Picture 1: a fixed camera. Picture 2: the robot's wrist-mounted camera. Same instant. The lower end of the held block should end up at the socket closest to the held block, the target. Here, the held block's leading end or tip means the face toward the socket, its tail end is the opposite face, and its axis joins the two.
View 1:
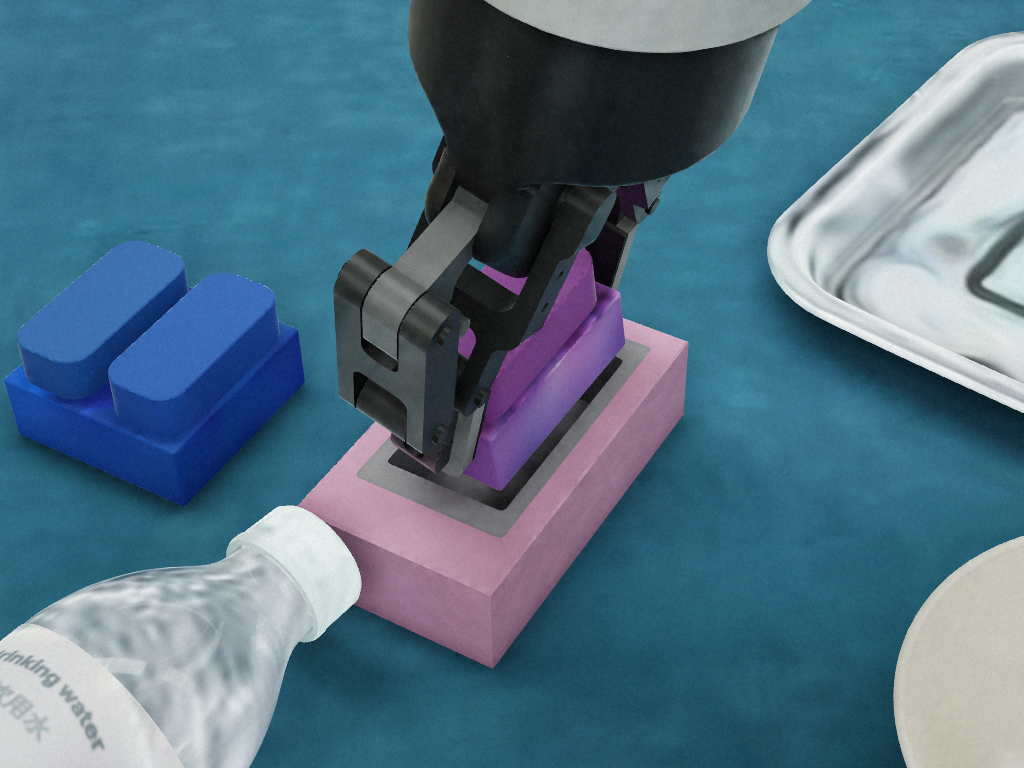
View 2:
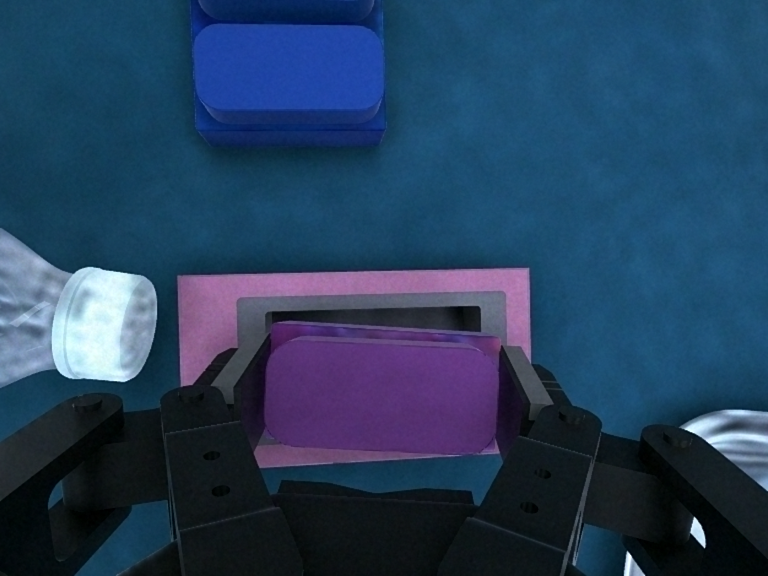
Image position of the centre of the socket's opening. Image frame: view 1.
(509, 410)
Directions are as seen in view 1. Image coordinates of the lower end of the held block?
(520, 396)
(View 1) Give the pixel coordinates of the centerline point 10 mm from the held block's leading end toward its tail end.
(516, 371)
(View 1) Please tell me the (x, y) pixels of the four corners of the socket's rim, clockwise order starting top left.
(514, 318), (625, 360), (503, 512), (385, 462)
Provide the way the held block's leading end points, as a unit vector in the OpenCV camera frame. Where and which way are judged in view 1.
[0.11, 0.68, 0.73]
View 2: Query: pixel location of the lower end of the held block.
(384, 376)
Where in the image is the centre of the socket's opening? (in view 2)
(376, 366)
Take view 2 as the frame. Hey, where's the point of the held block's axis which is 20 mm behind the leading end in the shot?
(384, 387)
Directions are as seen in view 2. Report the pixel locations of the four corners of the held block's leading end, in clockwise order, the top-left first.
(287, 320), (488, 332), (482, 433), (280, 421)
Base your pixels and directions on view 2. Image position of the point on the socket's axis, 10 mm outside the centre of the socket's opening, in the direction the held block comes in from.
(379, 372)
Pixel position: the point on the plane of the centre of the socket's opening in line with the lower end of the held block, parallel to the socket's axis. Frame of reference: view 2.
(382, 374)
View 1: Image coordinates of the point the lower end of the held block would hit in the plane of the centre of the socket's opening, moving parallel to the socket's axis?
(520, 408)
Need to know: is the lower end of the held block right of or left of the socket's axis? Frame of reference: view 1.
Right
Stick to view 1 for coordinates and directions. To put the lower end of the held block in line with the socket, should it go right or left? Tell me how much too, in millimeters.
3.0 mm left
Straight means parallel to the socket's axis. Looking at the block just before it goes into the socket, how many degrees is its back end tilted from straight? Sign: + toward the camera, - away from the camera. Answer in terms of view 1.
+4°
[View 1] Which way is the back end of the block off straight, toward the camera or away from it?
Toward the camera, by 4°.
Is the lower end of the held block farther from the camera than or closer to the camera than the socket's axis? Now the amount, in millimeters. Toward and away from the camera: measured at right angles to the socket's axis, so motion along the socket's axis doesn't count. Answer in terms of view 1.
0.4 mm farther
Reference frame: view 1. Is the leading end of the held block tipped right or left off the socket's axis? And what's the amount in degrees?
6 deg right
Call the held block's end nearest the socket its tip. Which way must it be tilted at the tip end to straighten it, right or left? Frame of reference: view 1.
left
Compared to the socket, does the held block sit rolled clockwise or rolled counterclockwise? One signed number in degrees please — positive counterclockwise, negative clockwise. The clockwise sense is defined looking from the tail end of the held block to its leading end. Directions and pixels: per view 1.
-5
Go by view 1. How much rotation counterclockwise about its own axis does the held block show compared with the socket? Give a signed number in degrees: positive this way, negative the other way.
-5
